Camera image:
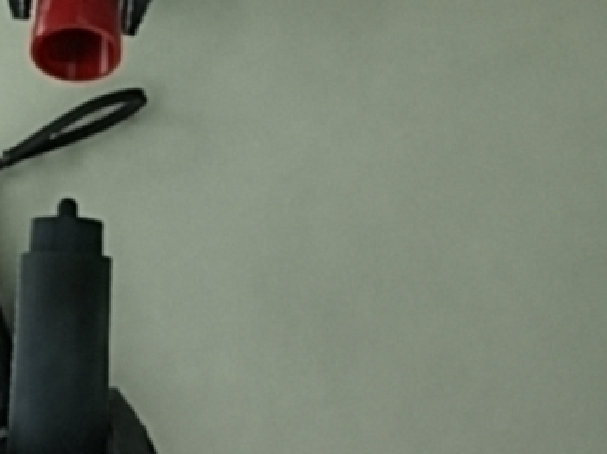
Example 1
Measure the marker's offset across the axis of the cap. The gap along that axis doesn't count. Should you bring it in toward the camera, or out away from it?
In toward the camera
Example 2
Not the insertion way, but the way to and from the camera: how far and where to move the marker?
18 mm closer to the camera
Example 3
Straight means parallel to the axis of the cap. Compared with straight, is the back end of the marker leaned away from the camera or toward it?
Away from the camera
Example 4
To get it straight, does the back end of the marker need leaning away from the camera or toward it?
Toward the camera
